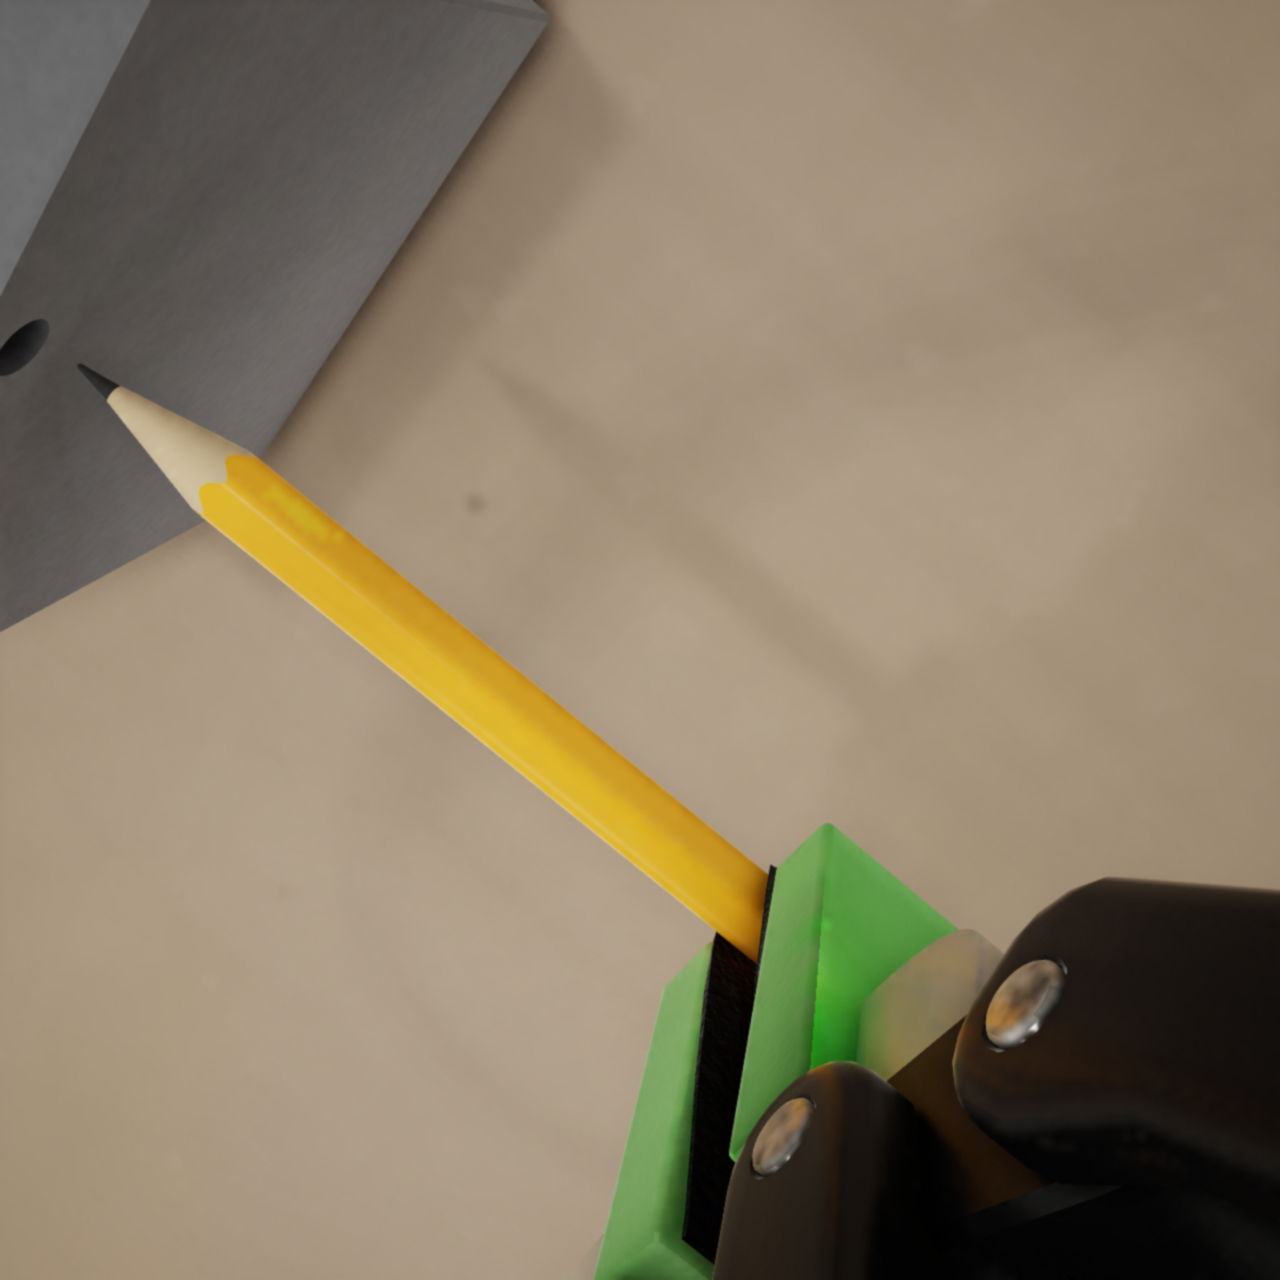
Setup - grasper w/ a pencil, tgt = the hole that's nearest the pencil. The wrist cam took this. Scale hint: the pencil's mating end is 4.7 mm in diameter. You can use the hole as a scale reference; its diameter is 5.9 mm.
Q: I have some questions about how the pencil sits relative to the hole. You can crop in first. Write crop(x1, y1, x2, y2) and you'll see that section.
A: crop(0, 190, 470, 660)
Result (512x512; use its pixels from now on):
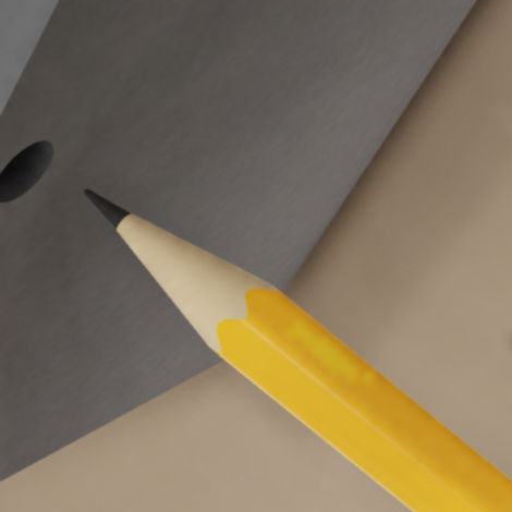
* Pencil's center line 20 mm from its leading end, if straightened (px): x=284, y=355
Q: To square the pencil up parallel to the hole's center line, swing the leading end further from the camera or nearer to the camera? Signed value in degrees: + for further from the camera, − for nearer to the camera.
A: 1
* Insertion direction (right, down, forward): [-0.76, -0.64, -0.07]
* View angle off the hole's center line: 67 degrees
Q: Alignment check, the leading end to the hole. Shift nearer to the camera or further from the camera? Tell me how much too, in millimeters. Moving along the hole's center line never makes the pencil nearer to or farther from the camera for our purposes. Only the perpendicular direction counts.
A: 3.8 mm nearer
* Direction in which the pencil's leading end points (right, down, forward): [-0.77, -0.63, -0.09]
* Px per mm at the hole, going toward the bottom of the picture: 13.4
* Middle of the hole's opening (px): x=24, y=171
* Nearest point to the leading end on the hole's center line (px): x=51, y=194
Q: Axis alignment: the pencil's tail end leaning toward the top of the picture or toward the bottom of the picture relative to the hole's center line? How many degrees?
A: 1 degree up
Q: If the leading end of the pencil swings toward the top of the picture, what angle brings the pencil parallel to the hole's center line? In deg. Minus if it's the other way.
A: 1
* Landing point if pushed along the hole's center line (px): x=57, y=167
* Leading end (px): x=83, y=189
